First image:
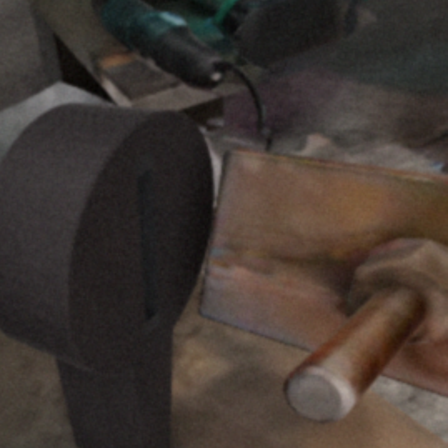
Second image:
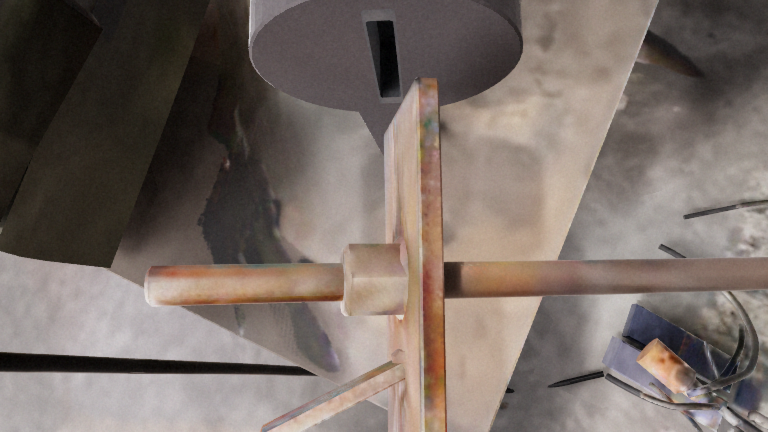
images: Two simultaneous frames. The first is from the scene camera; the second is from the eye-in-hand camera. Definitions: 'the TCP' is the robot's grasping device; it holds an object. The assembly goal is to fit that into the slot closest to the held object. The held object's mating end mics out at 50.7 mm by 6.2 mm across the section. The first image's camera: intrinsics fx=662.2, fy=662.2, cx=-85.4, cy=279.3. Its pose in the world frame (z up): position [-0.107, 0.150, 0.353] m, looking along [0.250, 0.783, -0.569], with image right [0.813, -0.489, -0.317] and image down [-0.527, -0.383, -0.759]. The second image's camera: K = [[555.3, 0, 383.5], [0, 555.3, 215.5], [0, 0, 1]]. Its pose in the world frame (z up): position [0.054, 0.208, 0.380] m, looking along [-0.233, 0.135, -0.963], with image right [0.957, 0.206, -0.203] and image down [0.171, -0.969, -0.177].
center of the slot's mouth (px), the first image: (148, 249)
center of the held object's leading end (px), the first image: (213, 234)
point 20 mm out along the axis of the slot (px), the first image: (212, 265)
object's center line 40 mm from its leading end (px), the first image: (373, 272)
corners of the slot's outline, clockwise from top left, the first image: (137, 177), (151, 166), (158, 311), (146, 323)
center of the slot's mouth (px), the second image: (385, 64)
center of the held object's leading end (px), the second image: (407, 109)
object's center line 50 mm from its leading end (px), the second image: (412, 280)
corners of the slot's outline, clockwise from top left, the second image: (365, 21), (393, 19), (401, 96), (380, 97)
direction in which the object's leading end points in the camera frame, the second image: [-0.02, -0.99, 0.15]
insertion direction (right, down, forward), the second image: [-0.02, -0.98, 0.18]
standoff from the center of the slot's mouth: 17 mm
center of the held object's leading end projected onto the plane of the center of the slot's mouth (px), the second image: (405, 54)
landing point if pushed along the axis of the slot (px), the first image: (159, 223)

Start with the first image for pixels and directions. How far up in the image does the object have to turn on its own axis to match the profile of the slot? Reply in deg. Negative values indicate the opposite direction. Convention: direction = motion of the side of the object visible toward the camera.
-13

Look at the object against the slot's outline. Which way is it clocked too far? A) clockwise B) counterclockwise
A

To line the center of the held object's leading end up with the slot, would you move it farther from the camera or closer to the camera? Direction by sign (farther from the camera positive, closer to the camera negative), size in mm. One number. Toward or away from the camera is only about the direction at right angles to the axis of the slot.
-2

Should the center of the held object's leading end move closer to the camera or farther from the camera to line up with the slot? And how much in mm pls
closer, 2 mm

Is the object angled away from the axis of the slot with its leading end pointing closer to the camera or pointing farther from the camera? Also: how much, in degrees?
closer, 1°

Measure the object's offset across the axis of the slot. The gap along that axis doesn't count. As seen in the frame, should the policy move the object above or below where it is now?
Below

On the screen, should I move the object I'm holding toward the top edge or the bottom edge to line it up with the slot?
bottom

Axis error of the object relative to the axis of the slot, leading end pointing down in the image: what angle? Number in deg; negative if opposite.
-1

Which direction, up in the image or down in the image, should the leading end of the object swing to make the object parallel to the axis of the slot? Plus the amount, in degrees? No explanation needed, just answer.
down, 1°

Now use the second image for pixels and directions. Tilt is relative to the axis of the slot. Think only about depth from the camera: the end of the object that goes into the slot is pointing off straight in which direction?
Toward the camera

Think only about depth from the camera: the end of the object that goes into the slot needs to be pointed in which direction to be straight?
Away from the camera
